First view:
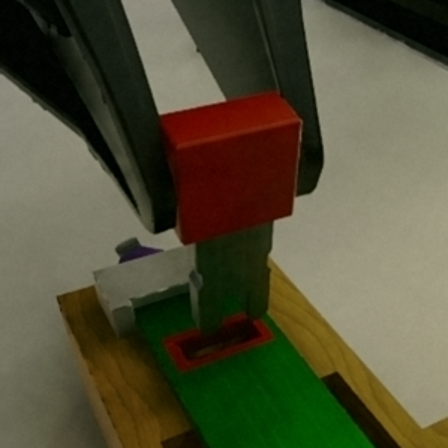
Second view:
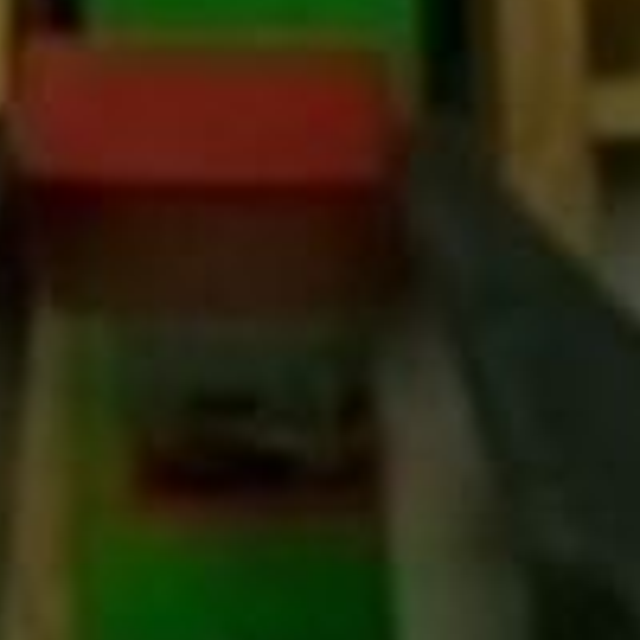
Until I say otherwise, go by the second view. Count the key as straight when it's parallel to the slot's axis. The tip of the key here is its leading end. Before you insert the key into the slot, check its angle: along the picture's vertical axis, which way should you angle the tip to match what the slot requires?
Up
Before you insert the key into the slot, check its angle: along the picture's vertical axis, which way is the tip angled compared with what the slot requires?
Down
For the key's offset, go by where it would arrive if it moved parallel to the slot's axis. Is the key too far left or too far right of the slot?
left
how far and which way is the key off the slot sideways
2.5 mm left
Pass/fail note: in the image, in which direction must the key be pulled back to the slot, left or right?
Right
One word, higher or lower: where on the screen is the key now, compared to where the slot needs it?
higher
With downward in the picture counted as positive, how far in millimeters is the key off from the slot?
-1.7 mm
